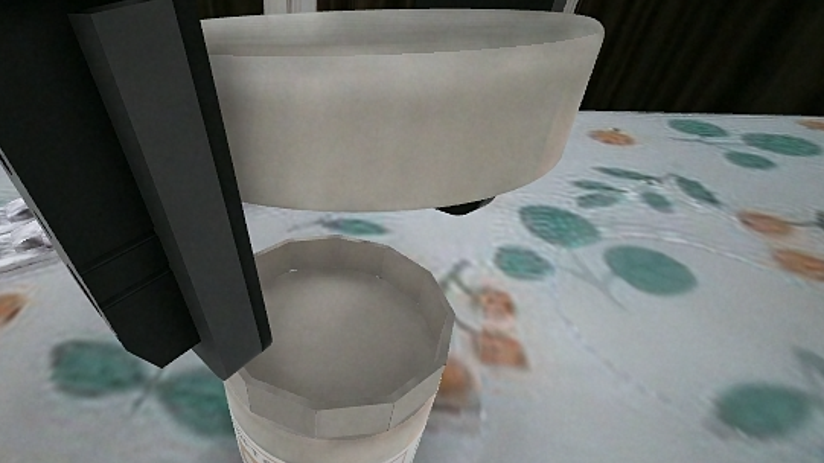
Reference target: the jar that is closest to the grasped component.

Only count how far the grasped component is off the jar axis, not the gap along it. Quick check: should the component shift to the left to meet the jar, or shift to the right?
It should shift to the left.
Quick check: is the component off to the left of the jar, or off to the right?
It's off to the right.
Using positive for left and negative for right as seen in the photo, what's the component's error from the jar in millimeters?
-0.6 mm
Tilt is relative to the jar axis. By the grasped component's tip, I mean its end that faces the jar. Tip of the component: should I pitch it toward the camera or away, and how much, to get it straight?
Away, 4°
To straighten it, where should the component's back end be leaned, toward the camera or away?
It should be leaned toward the camera.
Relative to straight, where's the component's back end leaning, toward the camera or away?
It's leaning away from the camera.
